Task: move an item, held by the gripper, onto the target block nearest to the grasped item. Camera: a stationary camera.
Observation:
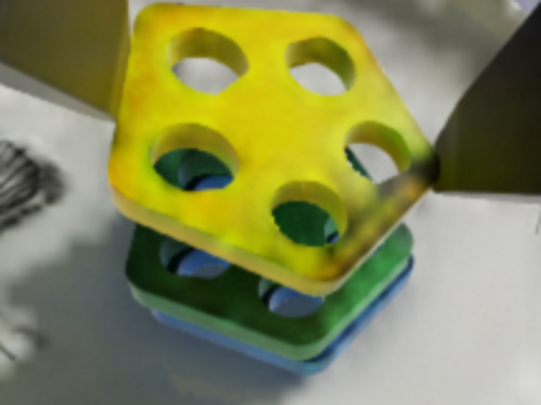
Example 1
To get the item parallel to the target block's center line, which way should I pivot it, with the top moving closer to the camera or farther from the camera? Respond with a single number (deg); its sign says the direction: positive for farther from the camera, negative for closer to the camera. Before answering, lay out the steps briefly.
If it were straight, the item would be seen about 38° from end-on
It's seen about 31° from end-on
Its top leans 38 - 31 = 7° closer to the camera, so its bottom points farther from the camera
So: 7

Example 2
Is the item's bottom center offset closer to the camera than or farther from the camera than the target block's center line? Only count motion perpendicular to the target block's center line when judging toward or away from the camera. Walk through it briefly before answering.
Bottom at (279, 152), target block at (275, 221)
Gap along the axis ≈ 18.3 mm
Pushed straight on, it lands at (278, 208)
Its miss has a component of 13.6 px farther from the camera
Scale that way ≈ 4.18 px/mm
Offset = 13.6 / 4.18 = 3.3 mm
So: farther

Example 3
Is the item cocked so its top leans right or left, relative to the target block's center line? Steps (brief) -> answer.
Bottom at (279, 152)
10 mm back along its center line: (287, 122)
If it were straight, that would be at (279, 115)
The difference has a component of 7.9 px right
At about 6.47 px/mm, that's 7.9 / 6.47 = 1.2 mm
Its top leans asin(1.2 / 10) = 7° that way, so its bottom points left
So: right
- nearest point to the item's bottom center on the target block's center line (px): (275, 166)
